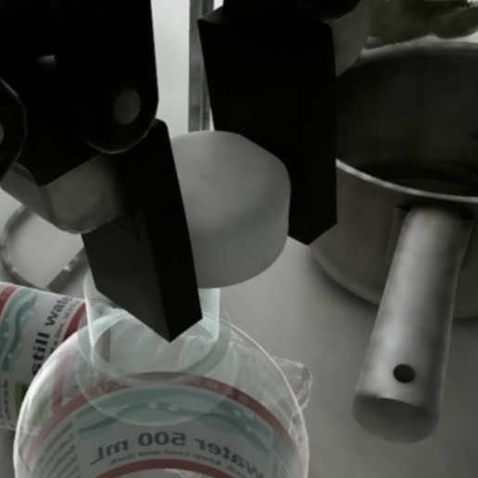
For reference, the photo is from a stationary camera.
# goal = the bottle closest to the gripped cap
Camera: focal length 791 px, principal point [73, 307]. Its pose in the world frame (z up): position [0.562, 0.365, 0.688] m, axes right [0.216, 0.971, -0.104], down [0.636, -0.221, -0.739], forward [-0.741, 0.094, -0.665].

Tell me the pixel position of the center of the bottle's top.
[153, 326]
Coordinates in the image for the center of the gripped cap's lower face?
[206, 228]
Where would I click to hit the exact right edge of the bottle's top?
[231, 325]
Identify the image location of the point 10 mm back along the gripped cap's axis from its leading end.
[205, 185]
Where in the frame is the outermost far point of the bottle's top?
[154, 277]
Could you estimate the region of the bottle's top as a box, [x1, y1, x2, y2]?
[77, 277, 230, 383]
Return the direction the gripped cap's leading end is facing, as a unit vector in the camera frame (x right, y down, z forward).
[0.13, 0.63, 0.76]
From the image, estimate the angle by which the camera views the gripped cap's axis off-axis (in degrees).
45.0
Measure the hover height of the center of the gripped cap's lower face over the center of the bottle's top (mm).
18
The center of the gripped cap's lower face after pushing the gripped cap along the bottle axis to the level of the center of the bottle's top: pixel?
[205, 304]
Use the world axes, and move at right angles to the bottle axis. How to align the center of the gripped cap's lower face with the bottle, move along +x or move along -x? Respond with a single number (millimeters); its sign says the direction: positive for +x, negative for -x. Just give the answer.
3
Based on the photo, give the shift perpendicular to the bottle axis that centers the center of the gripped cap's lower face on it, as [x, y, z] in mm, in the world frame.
[2.8, -11.1, 0.0]
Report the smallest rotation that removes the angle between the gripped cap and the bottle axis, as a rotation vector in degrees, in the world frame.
[-3, -8, 0]
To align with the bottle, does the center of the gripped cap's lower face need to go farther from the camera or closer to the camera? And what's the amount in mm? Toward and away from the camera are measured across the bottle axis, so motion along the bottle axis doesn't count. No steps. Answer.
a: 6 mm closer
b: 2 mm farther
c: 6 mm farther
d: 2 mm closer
a
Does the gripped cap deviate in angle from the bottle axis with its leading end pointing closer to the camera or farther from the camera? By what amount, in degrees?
8.3° farther
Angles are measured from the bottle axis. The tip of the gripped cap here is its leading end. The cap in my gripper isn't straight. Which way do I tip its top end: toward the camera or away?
Away from the camera.
